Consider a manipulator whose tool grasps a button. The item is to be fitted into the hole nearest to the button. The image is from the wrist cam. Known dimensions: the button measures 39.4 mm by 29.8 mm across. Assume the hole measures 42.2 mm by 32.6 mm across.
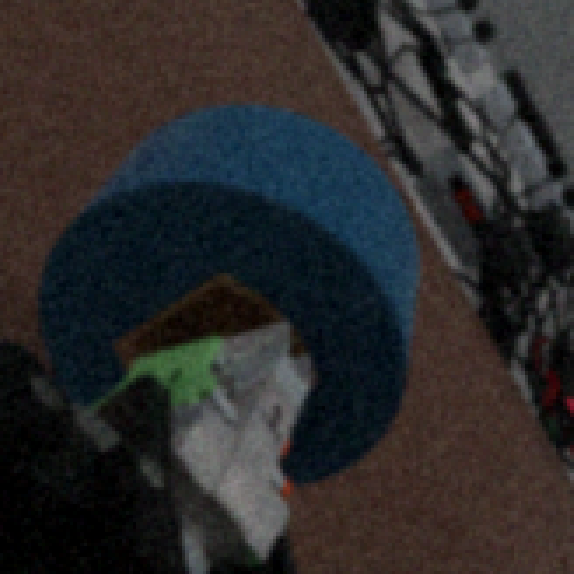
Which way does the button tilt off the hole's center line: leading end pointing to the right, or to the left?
Right
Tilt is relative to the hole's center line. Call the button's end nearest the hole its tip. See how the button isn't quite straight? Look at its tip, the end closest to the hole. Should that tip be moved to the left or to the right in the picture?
Left
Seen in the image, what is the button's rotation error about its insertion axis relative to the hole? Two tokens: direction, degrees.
clockwise 9
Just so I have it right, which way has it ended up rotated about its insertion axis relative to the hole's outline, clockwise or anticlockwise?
Clockwise
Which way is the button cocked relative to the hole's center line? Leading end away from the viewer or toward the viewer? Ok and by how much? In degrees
6° toward
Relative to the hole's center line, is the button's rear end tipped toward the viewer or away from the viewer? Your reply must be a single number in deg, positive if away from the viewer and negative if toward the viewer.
6
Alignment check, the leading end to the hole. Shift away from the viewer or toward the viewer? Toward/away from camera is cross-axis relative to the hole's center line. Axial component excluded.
Away
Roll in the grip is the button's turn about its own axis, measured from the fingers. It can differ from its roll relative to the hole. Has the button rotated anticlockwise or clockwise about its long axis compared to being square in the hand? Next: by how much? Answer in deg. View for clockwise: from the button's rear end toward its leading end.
7° clockwise
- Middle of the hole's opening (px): (213, 363)
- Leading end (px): (239, 354)
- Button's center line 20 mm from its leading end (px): (206, 415)
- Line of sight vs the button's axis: 46°
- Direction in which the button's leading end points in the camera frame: [0.36, -0.70, 0.61]
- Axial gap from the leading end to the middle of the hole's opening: 8.6 mm
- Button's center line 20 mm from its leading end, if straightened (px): (216, 413)
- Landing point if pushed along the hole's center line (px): (248, 332)
